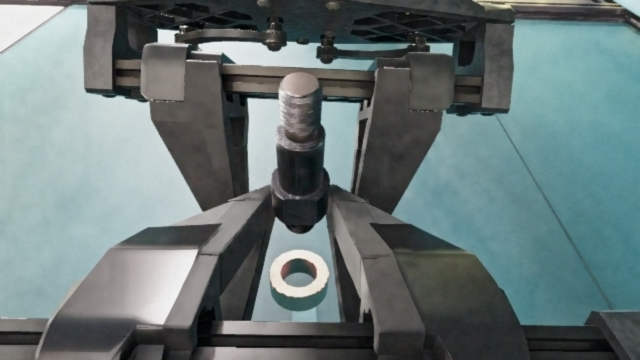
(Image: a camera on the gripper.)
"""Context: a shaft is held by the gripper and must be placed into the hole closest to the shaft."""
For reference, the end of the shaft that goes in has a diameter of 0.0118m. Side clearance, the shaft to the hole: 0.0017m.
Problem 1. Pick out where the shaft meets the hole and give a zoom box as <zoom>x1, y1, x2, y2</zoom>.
<zoom>210, 110, 420, 320</zoom>
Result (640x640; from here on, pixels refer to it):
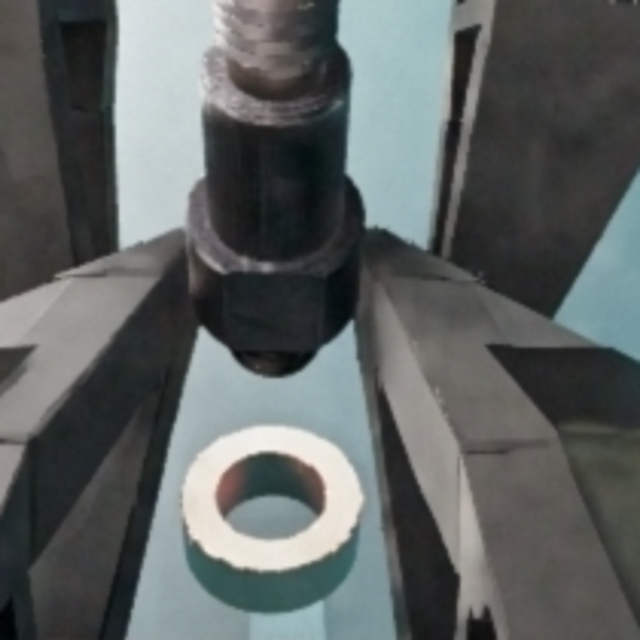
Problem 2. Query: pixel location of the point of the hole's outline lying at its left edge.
(215, 495)
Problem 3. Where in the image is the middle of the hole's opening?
(271, 494)
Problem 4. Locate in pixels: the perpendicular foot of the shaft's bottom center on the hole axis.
(270, 352)
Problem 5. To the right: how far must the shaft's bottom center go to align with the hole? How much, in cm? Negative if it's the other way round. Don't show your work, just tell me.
-0.03
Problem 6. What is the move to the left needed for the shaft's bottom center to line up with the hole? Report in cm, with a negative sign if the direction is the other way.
0.03
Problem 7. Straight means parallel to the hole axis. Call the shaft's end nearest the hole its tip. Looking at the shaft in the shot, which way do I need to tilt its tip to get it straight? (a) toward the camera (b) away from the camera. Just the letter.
a
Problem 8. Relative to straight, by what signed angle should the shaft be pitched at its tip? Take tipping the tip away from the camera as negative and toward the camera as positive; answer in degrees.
+11°
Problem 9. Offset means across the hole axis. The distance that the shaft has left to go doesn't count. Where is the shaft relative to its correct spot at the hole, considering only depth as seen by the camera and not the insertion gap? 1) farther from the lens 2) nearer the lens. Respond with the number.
1
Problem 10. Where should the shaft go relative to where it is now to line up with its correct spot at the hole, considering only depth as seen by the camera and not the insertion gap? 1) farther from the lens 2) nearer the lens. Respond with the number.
2
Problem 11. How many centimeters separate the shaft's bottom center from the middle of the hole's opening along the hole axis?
2.80 cm
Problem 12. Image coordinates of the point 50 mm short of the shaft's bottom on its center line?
(274, 55)
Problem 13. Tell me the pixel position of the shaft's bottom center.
(273, 343)
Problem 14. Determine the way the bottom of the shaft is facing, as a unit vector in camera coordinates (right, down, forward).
[-0.04, 0.63, 0.77]
